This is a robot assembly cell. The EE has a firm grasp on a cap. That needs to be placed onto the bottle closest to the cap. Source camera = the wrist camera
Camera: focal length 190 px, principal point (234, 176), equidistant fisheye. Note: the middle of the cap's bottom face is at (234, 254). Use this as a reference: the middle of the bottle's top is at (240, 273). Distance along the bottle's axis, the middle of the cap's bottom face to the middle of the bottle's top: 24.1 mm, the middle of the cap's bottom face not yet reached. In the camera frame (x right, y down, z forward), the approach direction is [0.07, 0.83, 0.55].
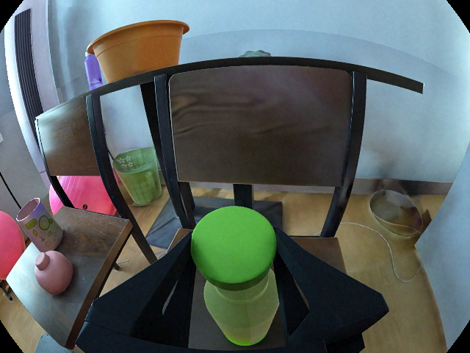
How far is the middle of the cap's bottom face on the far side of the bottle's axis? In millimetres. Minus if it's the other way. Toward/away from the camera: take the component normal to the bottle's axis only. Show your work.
Bottom at (234, 254), bottle at (240, 273)
Gap along the axis ≈ 24.1 mm
Pushed straight on, it lands at (236, 271)
Its miss has a component of 2.4 px away from the camera
Scale that way ≈ 1.16 px/mm
Offset = 2.4 / 1.16 = 2.1 mm
Final answer: 2.1
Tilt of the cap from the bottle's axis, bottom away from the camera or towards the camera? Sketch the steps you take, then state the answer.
If it were straight, the cap would be seen about 33° from end-on
It's seen about 21° from end-on
Its rear end leans 33 - 21 = 12° towards the camera, so its bottom points away from the camera
Final answer: Away
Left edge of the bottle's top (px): (212, 276)
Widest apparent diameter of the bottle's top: 57 px
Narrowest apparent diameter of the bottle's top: 48 px
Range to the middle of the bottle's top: 14.5 cm
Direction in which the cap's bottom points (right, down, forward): [0.04, 0.70, 0.71]
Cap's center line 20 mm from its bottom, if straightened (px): (232, 236)
